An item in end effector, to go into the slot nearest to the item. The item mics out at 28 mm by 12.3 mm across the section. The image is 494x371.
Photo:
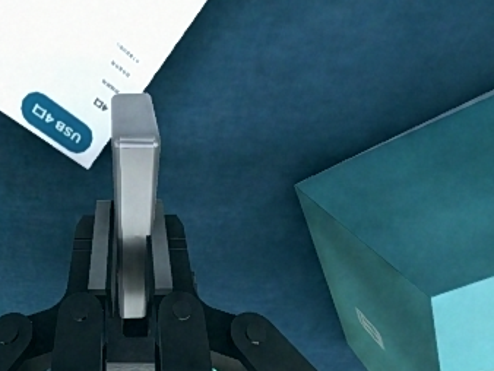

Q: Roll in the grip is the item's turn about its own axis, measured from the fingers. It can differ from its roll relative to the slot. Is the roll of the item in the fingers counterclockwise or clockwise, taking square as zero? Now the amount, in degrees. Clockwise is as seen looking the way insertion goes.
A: 2° counterclockwise
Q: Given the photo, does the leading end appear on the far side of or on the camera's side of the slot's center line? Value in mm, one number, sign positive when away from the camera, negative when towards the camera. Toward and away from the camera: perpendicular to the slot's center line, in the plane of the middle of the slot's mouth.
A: 6.3
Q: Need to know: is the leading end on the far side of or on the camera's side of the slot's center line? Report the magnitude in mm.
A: 6.3 mm to the far side
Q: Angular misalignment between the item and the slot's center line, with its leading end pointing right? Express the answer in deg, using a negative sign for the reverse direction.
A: -1
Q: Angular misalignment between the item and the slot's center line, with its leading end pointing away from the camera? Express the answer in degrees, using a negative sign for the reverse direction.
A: -1
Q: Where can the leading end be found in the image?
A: (131, 293)
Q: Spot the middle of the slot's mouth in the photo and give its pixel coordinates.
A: (135, 308)
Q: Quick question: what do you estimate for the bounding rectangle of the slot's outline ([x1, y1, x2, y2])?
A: [121, 282, 150, 336]
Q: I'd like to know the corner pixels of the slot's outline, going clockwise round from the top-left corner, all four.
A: (122, 282), (147, 282), (150, 336), (121, 336)
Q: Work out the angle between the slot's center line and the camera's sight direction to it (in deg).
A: 27
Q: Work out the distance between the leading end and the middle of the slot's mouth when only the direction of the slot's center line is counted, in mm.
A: 3.3
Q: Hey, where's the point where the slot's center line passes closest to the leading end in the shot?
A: (135, 304)
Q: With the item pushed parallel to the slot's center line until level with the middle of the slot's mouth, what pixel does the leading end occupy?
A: (131, 296)
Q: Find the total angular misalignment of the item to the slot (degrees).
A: 1
